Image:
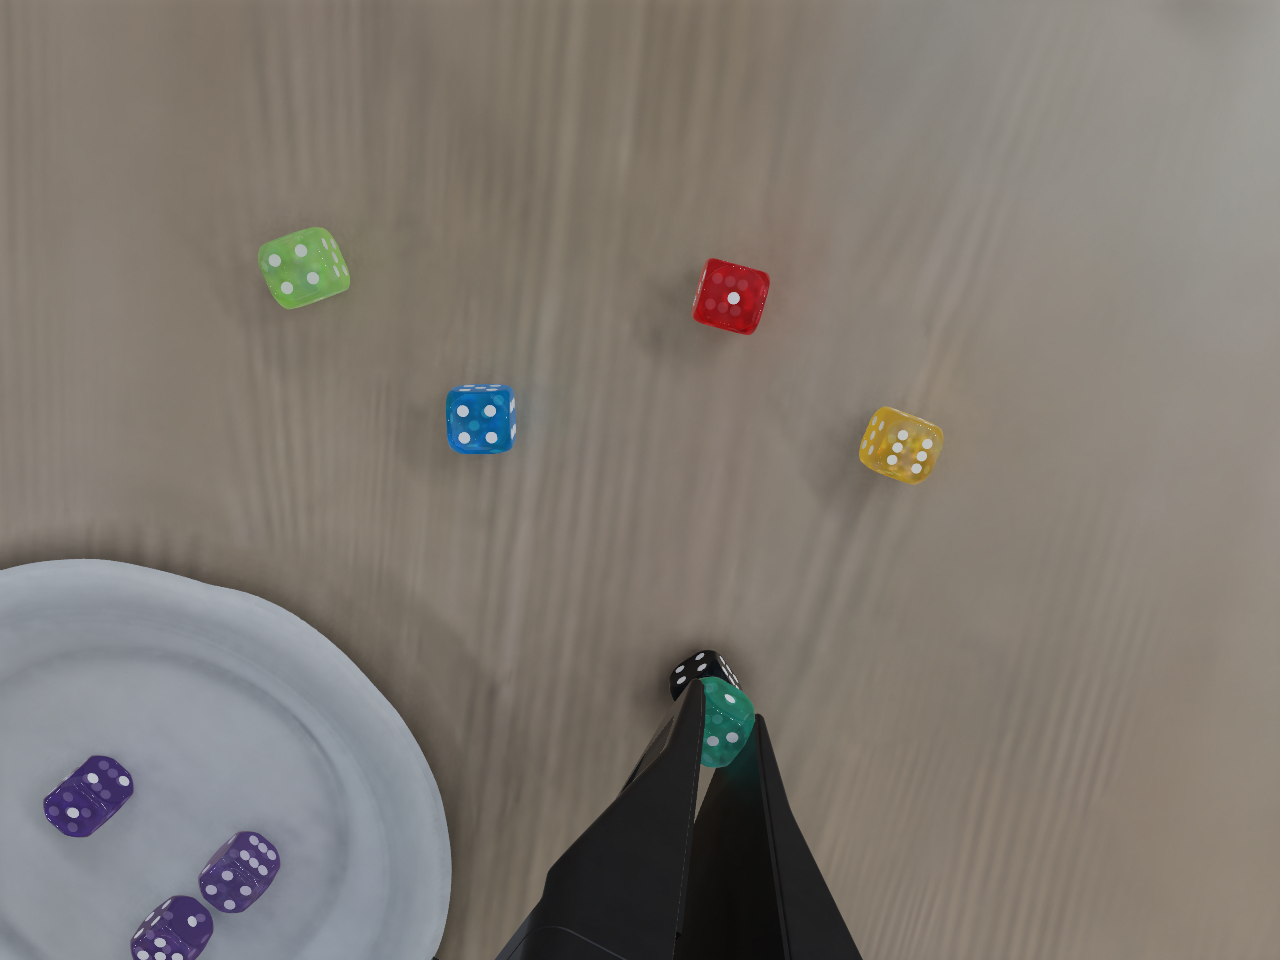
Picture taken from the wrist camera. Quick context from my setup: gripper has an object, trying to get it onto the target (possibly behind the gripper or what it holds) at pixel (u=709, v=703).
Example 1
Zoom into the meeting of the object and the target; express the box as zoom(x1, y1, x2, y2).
zoom(620, 600, 800, 780)
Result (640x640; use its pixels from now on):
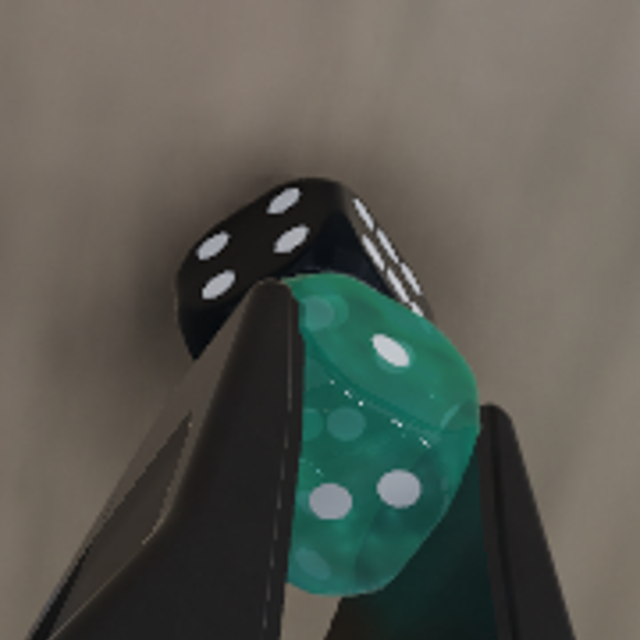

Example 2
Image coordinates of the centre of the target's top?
(317, 368)

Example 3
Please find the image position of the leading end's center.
(330, 368)

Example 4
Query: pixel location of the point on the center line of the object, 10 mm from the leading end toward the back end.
(330, 461)

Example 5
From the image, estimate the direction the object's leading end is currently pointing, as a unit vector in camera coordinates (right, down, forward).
[0.07, -0.34, 0.94]

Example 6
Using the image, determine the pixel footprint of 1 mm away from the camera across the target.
13.6

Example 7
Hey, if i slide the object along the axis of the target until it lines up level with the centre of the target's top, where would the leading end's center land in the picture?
(316, 299)

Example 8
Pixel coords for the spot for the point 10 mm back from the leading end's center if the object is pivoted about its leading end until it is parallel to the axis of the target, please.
(346, 448)

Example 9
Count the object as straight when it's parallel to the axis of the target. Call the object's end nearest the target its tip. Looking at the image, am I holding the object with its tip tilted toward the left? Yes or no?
No

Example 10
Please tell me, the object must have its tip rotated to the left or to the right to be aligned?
To the left.

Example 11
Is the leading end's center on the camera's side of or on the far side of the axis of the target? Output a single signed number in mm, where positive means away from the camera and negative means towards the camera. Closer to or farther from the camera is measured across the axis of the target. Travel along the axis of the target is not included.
-5

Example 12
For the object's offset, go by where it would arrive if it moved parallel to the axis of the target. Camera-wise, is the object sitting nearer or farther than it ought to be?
nearer

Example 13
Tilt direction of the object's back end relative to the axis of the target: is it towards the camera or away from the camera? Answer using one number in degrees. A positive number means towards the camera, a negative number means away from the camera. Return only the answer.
-4

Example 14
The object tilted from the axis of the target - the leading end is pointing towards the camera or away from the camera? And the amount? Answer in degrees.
4° towards
